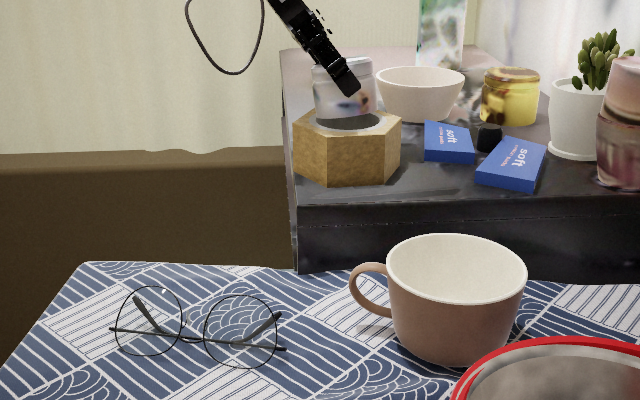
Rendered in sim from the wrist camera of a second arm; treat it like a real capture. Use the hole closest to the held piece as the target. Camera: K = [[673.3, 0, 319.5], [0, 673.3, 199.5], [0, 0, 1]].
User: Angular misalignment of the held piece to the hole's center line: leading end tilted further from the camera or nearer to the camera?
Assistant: Nearer
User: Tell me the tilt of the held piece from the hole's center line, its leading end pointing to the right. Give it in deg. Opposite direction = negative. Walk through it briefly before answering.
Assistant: Leading end at x=347, y=112
10 mm back along its center line: x=346, y=102
If it were straight, that would be at x=347, y=102
The difference has a component of 1.4 px to the left
At about 1.04 px/mm, that's 1.4 / 1.04 = 1.3 mm
Its top leans asin(1.3 / 10) = 7° that way, so its leading end points to the right
=> 7
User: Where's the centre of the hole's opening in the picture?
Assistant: x=347, y=119
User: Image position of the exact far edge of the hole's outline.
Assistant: x=347, y=110
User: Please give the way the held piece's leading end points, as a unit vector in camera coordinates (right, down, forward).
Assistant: [0.13, 0.96, 0.25]
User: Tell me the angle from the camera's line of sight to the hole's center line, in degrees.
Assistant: 72 degrees
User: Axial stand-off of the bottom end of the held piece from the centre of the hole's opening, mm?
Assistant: 6.7 mm
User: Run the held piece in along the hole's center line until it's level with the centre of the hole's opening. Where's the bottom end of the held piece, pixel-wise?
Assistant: x=347, y=119
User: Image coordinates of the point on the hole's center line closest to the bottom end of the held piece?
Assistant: x=347, y=113
